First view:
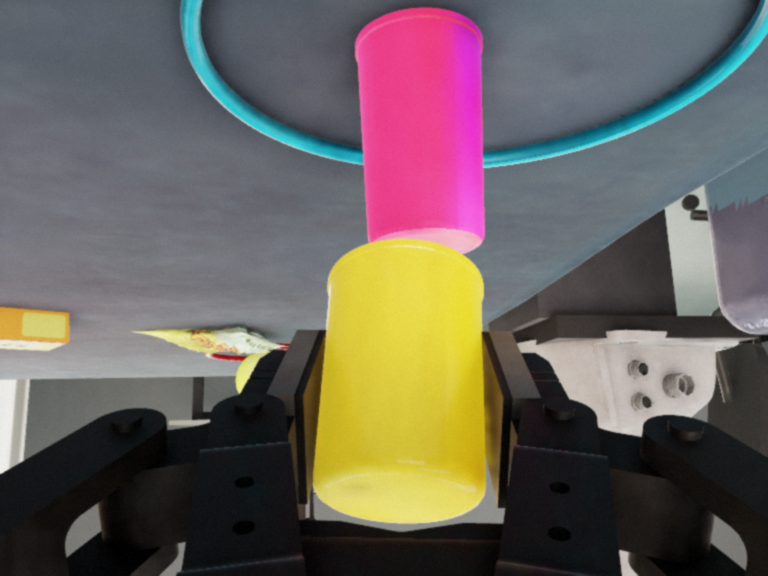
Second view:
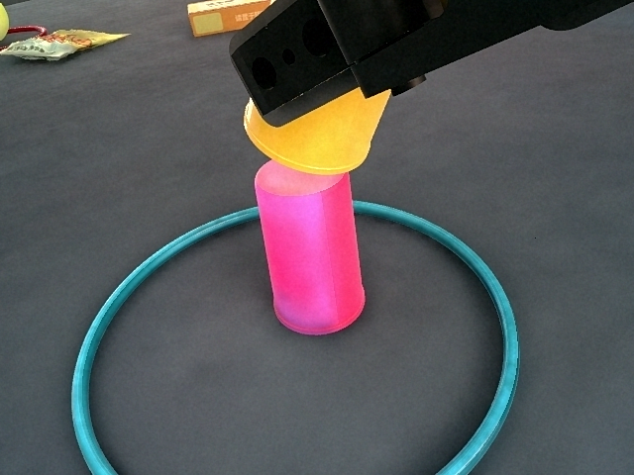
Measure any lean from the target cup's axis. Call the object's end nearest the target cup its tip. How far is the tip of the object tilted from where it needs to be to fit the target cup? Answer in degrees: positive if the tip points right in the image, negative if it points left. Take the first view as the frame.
+3°
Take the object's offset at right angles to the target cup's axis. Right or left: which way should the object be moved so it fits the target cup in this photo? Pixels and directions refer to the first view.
right
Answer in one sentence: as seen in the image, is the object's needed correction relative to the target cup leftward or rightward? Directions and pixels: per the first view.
Its needed correction is rightward.
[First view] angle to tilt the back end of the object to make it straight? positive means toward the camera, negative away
-24°
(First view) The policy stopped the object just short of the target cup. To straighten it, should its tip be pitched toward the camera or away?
Its tip should be pitched toward the camera.
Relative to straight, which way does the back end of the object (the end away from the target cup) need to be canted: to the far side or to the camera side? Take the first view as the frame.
Far side
